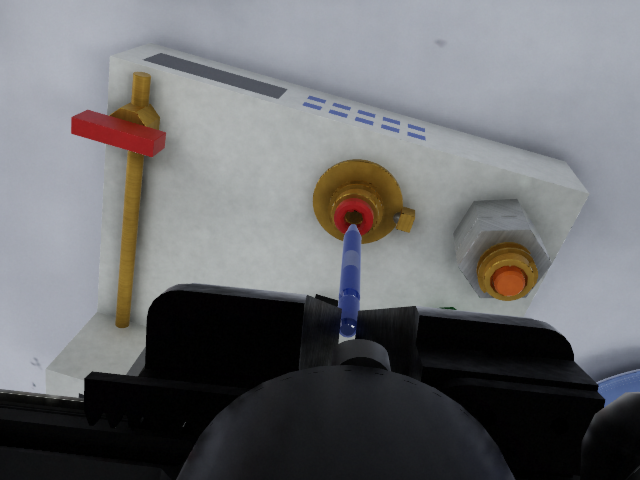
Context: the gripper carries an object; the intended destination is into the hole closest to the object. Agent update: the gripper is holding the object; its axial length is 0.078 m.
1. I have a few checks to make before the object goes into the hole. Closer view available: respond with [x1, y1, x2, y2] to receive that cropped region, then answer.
[300, 180, 400, 280]
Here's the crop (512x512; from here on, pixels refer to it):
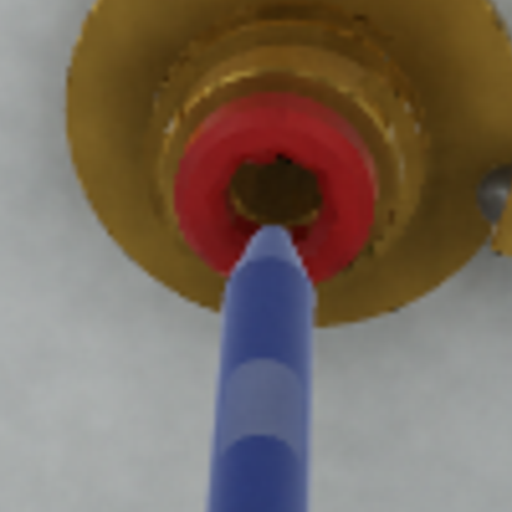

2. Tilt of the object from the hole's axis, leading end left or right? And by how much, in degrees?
4° left

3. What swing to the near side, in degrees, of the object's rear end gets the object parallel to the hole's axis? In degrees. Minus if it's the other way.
-1

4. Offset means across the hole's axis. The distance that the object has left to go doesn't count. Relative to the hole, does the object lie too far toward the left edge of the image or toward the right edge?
It lies too far toward the right edge.

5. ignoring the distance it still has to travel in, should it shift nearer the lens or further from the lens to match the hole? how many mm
nearer the lens, 2.3 mm

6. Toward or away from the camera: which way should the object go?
Toward the camera
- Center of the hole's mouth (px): (272, 206)
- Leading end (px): (272, 242)
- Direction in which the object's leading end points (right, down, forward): [0.08, -0.46, 0.89]
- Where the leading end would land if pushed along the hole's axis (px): (274, 231)
